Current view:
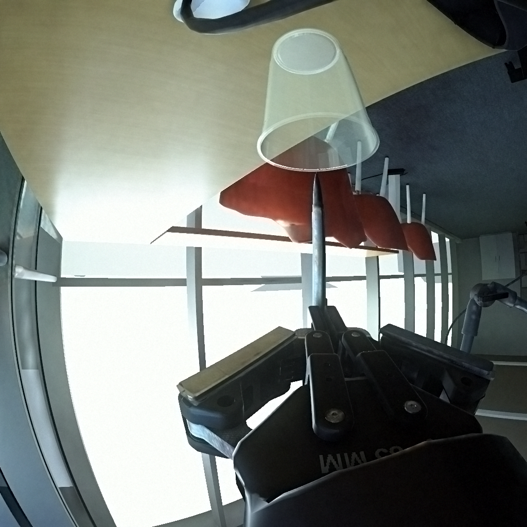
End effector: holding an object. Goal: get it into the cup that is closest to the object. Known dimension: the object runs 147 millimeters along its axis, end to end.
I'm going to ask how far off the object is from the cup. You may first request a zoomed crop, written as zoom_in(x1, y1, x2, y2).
zoom_in(180, 50, 430, 300)
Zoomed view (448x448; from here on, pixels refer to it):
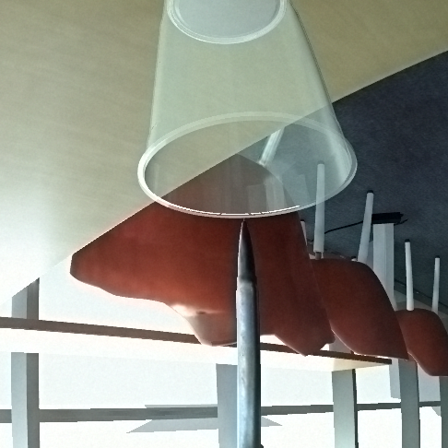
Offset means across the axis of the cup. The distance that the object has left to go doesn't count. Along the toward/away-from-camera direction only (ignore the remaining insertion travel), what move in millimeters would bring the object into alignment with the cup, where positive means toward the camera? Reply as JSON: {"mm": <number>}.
{"mm": -6.2}
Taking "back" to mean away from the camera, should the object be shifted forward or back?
back
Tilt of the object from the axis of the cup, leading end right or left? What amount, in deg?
right, 2.2°
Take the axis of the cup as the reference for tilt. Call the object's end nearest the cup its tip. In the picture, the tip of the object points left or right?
right
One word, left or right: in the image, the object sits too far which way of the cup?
left
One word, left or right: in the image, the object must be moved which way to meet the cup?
right
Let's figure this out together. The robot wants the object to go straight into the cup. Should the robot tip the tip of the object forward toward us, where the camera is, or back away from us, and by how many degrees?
Forward toward us, 2.3 degrees.
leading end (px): [244, 218]
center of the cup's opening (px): [248, 176]
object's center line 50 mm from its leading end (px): [248, 338]
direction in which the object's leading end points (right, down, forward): [0.02, -0.99, 0.10]
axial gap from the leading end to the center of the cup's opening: 22.9 mm
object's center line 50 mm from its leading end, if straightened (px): [253, 339]
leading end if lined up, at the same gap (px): [253, 223]
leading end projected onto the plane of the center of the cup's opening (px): [239, 170]
